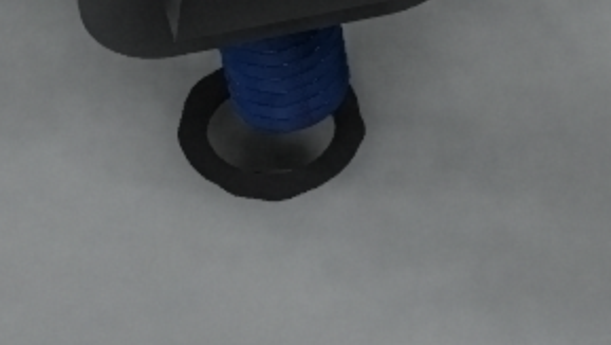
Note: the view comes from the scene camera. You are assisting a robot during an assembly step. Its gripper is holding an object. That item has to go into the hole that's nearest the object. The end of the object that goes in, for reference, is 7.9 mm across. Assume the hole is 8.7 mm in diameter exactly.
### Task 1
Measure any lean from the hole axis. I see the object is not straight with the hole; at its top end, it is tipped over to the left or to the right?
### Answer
It is tipped to the left.

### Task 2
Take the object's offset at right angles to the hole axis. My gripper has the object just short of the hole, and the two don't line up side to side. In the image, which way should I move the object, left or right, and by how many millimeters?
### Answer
Left, 1.4 mm

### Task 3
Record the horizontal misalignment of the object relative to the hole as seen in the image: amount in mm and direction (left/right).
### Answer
1.4 mm right

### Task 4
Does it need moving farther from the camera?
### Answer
Yes.

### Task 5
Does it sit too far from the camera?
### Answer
No.

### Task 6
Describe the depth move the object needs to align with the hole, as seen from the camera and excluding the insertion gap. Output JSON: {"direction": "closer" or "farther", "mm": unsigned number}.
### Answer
{"direction": "farther", "mm": 2.0}
